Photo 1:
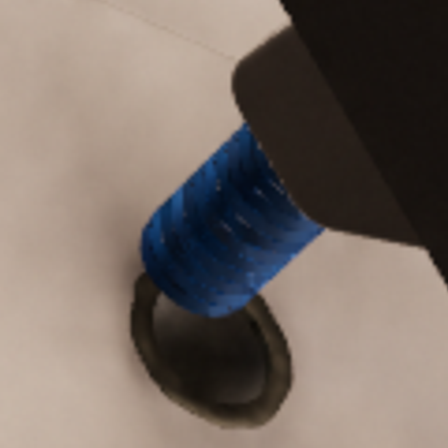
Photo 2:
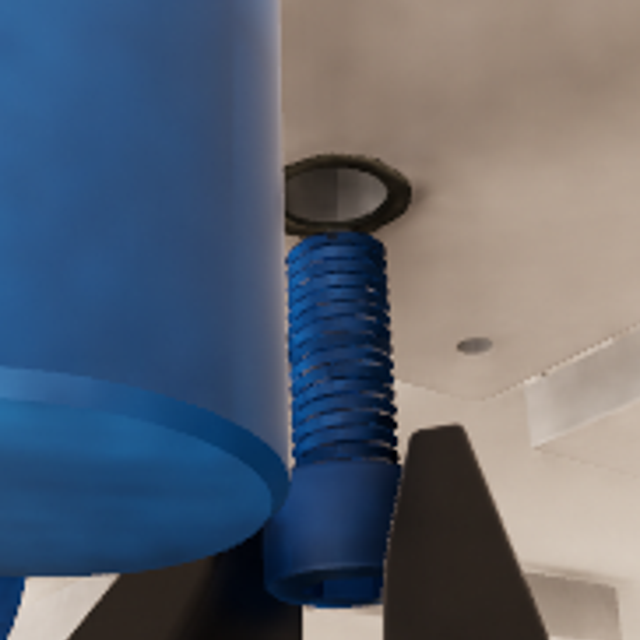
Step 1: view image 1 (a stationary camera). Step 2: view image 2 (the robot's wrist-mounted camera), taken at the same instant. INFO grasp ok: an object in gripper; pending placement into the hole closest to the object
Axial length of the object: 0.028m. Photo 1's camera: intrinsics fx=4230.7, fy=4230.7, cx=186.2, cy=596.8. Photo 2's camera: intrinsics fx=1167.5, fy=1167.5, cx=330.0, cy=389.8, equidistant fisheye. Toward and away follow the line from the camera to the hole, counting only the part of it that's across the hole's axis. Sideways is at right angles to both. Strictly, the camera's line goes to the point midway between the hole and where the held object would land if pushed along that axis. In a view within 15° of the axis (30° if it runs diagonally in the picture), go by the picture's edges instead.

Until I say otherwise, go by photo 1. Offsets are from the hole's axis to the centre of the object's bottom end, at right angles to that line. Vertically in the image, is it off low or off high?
High

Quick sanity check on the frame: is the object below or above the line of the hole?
Above
